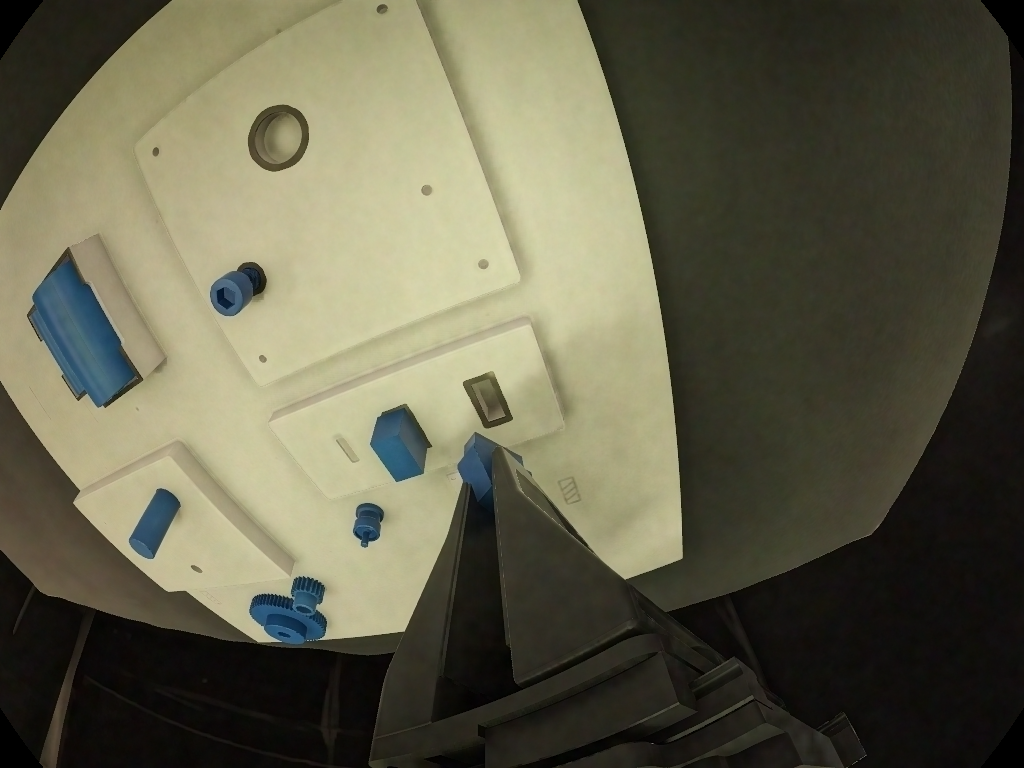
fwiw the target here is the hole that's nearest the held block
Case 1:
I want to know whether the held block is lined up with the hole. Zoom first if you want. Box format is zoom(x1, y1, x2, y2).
zoom(420, 350, 570, 500)
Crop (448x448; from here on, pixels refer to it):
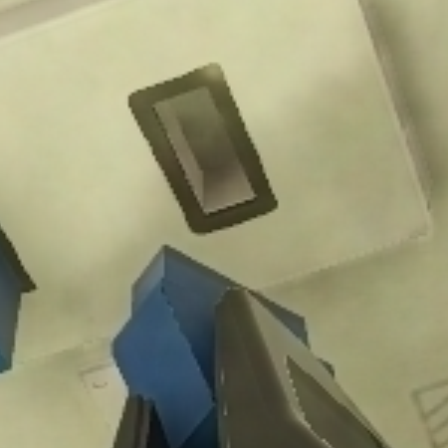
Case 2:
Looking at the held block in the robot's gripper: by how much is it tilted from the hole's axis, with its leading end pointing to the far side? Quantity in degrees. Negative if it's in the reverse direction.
7.7
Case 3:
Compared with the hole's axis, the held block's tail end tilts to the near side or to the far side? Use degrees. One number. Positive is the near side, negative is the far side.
7.7
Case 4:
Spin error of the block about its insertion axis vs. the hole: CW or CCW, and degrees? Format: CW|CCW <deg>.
CCW 35.8
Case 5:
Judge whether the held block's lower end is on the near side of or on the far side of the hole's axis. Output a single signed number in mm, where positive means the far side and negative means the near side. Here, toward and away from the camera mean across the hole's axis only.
0
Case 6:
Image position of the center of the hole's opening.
(205, 154)
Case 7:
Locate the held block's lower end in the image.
(219, 303)
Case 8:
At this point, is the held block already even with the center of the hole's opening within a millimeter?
no
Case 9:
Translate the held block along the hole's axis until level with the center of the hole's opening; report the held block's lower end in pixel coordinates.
(204, 153)
